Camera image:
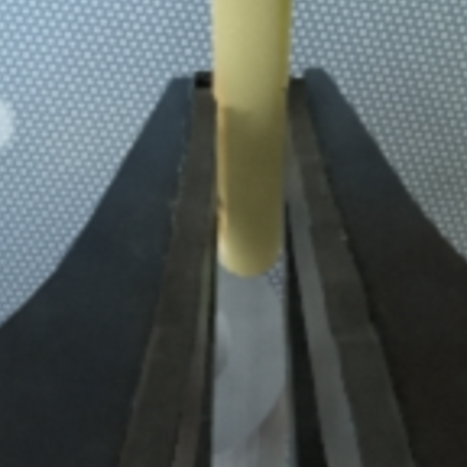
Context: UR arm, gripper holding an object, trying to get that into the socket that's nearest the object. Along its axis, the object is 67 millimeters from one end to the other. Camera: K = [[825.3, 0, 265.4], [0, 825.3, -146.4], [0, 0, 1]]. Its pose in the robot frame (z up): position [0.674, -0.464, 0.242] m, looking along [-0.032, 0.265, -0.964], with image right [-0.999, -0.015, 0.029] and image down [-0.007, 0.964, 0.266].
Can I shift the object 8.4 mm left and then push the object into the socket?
Yes. It's already straight, so go ahead.
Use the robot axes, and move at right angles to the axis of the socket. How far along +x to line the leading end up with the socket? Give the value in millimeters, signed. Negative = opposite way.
8.4
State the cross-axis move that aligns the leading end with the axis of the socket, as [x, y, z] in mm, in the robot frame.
[8.4, -0.2, -0.8]
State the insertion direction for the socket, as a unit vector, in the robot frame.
[0.00, 0.97, -0.24]
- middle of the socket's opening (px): [184, 342]
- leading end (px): [248, 257]
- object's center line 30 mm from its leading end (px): [250, 74]
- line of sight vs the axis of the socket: 30 deg
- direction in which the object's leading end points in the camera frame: [-0.02, 0.88, 0.48]
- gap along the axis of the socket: 19.5 mm
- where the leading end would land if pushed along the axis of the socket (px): [246, 348]
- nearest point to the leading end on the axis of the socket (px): [180, 251]
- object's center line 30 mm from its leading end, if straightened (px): [251, 77]
